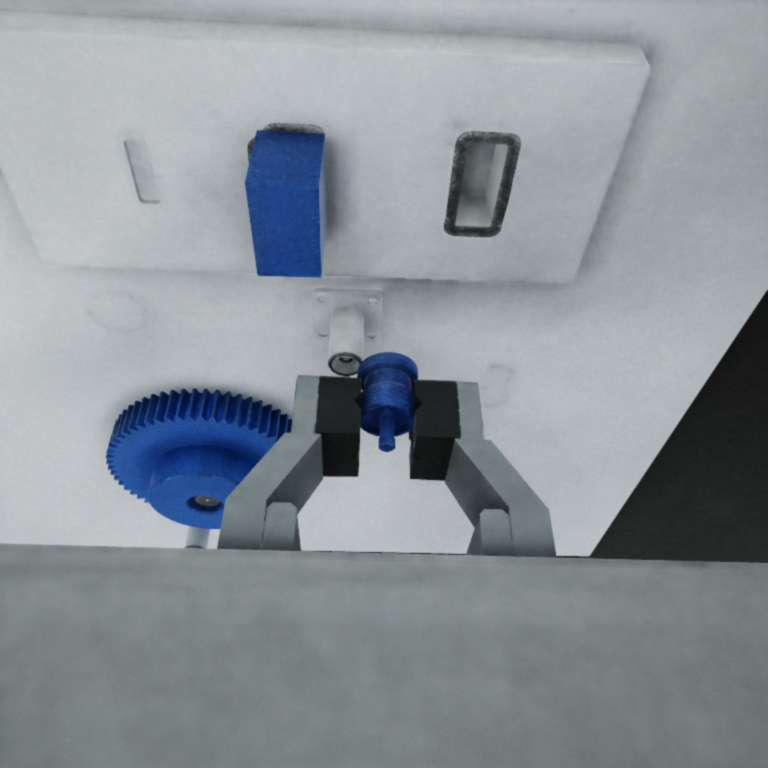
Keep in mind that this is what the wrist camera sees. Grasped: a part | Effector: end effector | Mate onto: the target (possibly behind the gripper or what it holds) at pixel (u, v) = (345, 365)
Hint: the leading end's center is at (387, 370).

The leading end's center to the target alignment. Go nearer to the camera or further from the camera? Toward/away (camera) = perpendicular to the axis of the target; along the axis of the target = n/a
nearer
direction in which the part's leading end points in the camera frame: [0.00, -0.79, 0.62]
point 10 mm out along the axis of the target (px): (344, 399)
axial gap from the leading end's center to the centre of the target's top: 0.1 mm
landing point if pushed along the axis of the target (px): (387, 369)
